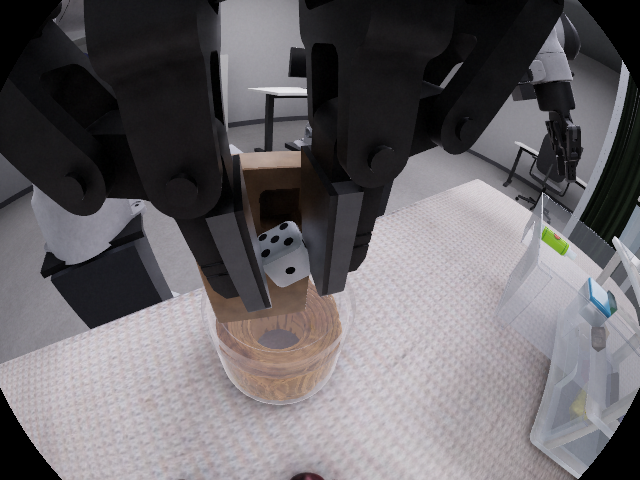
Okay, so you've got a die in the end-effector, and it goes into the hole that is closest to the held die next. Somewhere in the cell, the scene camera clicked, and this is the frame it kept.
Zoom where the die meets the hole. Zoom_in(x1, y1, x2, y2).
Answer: zoom_in(230, 150, 350, 270)
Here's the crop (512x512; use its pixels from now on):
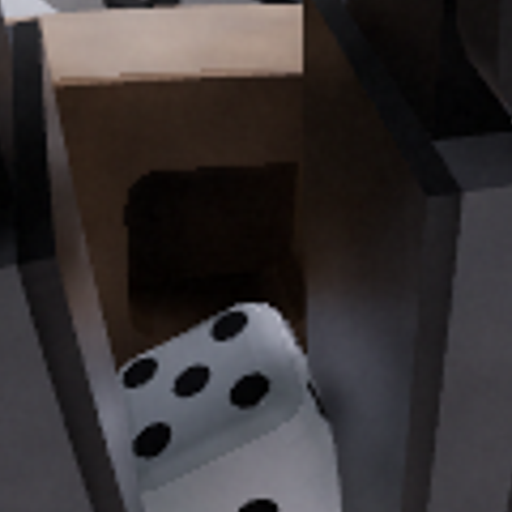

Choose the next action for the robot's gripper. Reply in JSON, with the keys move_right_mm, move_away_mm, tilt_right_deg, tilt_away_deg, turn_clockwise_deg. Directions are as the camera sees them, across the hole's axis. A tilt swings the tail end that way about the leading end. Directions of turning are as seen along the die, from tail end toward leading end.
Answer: {"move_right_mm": 3.4, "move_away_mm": -9.2, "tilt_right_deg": 0, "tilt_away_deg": 1, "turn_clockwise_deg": 27}

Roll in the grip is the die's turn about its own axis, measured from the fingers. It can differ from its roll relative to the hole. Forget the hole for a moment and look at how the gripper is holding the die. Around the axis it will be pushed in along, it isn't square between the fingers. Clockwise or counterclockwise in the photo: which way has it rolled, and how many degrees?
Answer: counterclockwise, 21 degrees

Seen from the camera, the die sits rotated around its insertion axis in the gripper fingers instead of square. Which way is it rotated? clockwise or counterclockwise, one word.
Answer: counterclockwise
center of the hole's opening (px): [225, 254]
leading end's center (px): [220, 383]
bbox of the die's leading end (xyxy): [100, 281, 331, 474]
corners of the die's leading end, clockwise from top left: [100, 365], [260, 281], [331, 400], [186, 474]
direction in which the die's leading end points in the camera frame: [-0.29, -0.62, 0.73]
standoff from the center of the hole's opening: 4.5 mm
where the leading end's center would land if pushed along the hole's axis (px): [211, 351]
